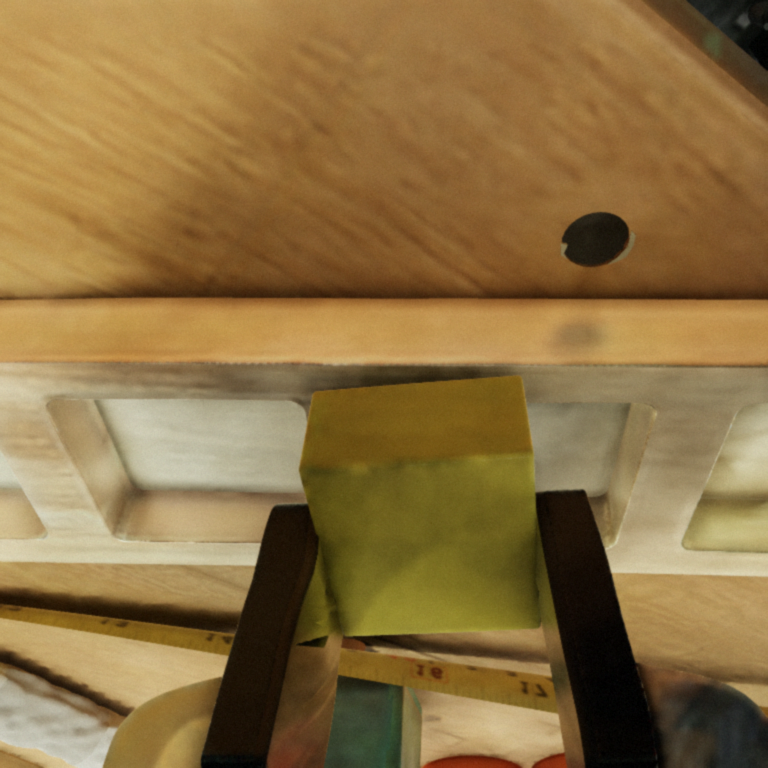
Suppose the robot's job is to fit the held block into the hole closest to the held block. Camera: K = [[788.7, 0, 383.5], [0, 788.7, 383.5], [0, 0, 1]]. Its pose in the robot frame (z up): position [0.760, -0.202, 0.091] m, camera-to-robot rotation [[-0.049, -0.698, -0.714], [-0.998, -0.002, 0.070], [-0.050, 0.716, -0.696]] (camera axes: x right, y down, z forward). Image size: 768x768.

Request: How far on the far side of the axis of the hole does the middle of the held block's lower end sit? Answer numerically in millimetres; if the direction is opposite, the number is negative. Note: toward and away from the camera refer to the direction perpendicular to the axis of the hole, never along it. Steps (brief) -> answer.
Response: Leading end at [428, 471], hole at [508, 482]
Gap along the axis ≈ 6.8 mm
Pushed straight in, it lands at [428, 435]
Its miss has a component of 48.6 px nearer to the camera
Scale that way ≈ 4.05 px/mm
Offset = 48.6 / 4.05 = 12.0 mm
Answer: -12.0
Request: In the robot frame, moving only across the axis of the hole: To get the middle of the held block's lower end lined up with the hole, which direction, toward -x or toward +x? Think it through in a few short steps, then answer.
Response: Move to the right ≈ 12.0 mm, along [0.05, -1.00, 0.00]
Move further from the camera ≈ 12.0 mm, along [-1.00, -0.05, 0.00]
x: 12.0 × 0.05 + 12.0 × -1.0 = -11.4 mm
Answer: -x
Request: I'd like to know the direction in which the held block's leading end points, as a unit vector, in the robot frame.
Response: [-0.18, 0.01, -0.98]
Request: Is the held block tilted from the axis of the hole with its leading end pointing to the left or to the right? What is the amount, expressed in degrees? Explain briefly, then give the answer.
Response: Leading end at [428, 471]
10 mm back along its center line: [428, 521]
If it were straight, that would be at [427, 530]
The difference has a component of 1.1 px to the right
At about 7.4 px/mm, that's 1.1 / 7.4 = 0.1 mm
Its tail end leans asin(0.1 / 10) = 1° that way, so its leading end points to the left
Answer: 1 degree left
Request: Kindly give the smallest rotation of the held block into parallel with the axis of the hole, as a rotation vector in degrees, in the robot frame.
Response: [0, -10, 0]
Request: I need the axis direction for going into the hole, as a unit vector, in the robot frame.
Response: [0.00, 0.00, -1.00]
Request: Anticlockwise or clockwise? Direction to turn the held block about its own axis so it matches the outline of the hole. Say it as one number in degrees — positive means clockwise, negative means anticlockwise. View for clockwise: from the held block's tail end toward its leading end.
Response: 6
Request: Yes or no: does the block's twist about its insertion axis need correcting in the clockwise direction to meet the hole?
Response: Yes
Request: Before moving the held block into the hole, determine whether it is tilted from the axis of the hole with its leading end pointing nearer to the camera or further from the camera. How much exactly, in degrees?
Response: 10 degrees further
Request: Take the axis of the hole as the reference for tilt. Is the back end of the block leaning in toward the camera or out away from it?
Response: toward
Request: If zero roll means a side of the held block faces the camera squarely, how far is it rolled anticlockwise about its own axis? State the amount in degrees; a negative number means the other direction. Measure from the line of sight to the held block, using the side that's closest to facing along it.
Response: 6
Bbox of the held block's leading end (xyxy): [312, 371, 530, 554]
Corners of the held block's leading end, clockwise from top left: [312, 389], [521, 371], [530, 543], [351, 554]
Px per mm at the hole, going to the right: 6.3
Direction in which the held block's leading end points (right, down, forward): [0.05, -0.58, 0.81]
